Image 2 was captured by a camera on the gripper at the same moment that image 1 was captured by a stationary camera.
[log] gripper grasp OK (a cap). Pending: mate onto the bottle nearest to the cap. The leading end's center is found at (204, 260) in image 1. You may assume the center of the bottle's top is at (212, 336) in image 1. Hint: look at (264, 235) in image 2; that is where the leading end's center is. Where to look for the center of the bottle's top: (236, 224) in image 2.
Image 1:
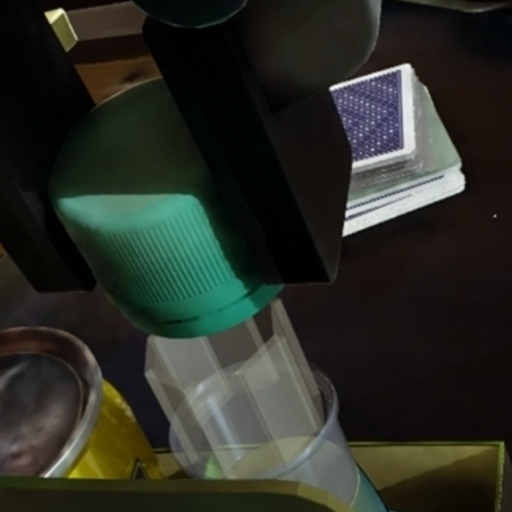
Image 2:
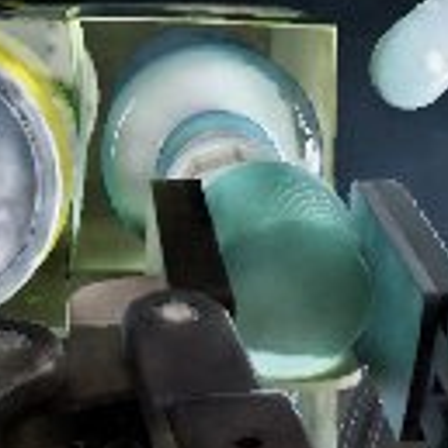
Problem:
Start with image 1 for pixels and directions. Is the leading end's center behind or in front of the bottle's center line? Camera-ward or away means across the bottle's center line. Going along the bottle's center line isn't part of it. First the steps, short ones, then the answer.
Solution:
Image 1: leading end at (204, 260), bottle at (212, 336)
Image 2: leading end at (264, 235), bottle at (236, 224)
Let g be the gap along the axis, d the offset away from image 1's camera, and s the offset to the right in image 1
s ≈ 3.3 mm
In image 1 it looks 9.1 mm out along the axis: 0.82 g + 0.57 d - 0.01 s = 9.1
In image 2 it looks 3.1 mm out along the axis: 0.24 g - 0.96 d - 0.18 s = 3.1
Solving: g = 11.8 mm, d = -0.9 mm
So: in front

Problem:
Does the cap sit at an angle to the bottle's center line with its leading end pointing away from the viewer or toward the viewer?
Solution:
away
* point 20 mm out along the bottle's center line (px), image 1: (155, 216)
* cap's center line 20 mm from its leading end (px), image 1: (144, 149)
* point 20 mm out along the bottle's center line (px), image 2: (247, 254)
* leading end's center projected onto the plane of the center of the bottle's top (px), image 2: (256, 218)
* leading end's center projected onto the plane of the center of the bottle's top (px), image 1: (236, 330)

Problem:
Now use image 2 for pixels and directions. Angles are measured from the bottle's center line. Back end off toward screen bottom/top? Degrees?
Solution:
Toward screen bottom, 12°
